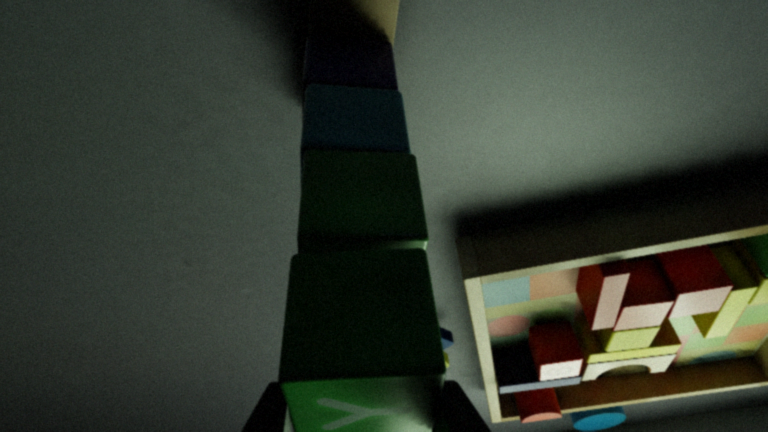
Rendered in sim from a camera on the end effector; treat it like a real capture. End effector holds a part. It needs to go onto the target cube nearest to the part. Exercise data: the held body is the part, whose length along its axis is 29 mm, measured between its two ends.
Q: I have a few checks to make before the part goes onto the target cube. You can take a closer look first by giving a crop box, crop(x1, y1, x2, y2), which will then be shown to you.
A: crop(200, 142, 490, 432)
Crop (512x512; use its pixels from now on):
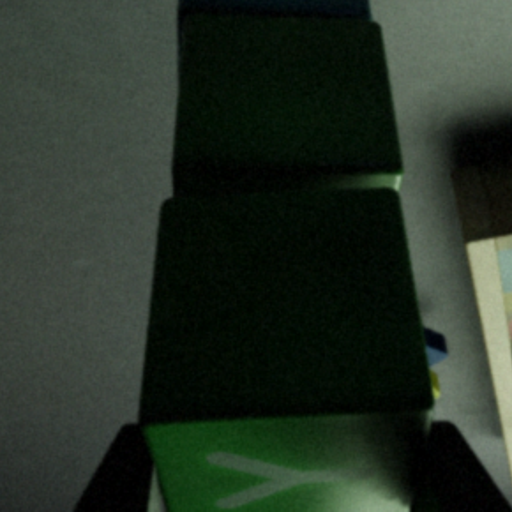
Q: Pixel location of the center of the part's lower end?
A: x=284, y=262
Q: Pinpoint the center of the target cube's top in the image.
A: x=283, y=236
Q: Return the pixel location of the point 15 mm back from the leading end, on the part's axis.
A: x=287, y=362
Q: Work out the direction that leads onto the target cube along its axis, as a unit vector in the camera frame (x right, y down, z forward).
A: [-0.06, -0.74, 0.67]
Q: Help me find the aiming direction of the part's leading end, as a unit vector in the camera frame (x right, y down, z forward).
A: [-0.06, -0.69, 0.72]
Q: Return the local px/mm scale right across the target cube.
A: 7.4
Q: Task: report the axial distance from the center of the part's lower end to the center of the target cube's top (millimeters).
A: 4
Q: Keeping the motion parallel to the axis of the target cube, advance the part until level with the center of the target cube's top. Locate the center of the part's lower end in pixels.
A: x=283, y=238
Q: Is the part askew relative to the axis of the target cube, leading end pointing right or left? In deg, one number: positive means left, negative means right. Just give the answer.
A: 0
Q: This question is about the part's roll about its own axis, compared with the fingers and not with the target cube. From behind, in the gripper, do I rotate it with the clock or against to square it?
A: with
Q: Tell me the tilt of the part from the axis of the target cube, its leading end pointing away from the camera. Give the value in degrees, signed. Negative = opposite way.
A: +4
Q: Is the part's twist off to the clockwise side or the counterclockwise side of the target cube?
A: counterclockwise
